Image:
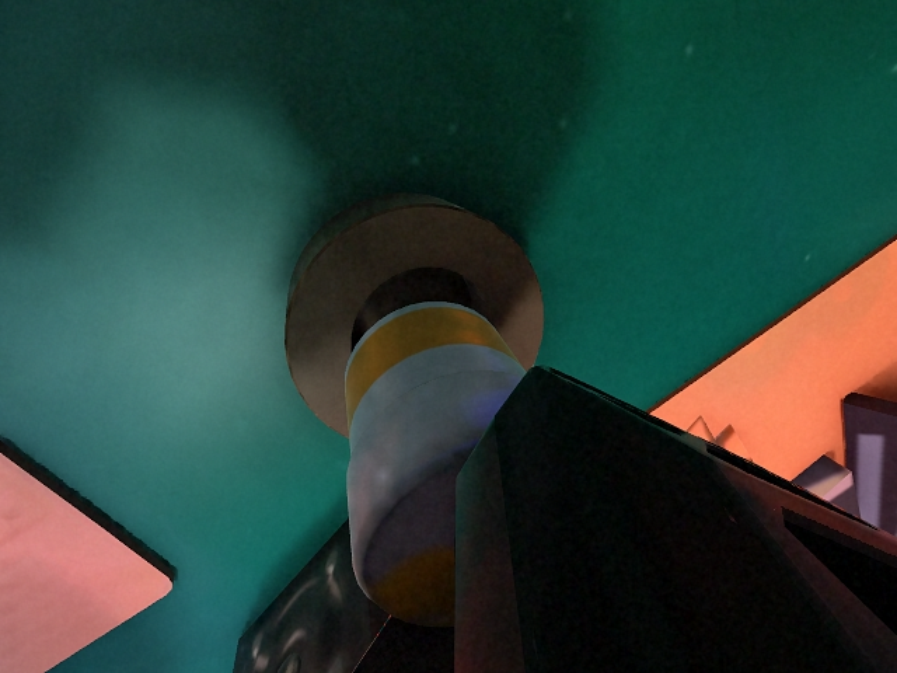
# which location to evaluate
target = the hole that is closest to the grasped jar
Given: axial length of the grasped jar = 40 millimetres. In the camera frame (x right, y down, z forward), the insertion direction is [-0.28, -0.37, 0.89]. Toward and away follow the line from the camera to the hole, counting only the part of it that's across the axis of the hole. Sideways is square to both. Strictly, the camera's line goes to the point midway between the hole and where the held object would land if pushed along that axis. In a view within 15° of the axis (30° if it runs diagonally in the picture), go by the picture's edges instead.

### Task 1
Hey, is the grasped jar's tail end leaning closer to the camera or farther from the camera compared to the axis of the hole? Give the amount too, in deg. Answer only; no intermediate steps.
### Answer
farther, 5°
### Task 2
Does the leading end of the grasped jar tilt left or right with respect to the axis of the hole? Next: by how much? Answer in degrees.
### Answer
right, 5°
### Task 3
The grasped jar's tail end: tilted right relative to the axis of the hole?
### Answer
no
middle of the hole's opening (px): [424, 340]
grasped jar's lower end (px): [425, 372]
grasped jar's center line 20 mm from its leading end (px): [451, 443]
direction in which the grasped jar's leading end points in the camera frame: [-0.24, -0.48, 0.84]
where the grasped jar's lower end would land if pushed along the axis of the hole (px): [410, 343]
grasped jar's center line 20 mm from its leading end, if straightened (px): [456, 430]
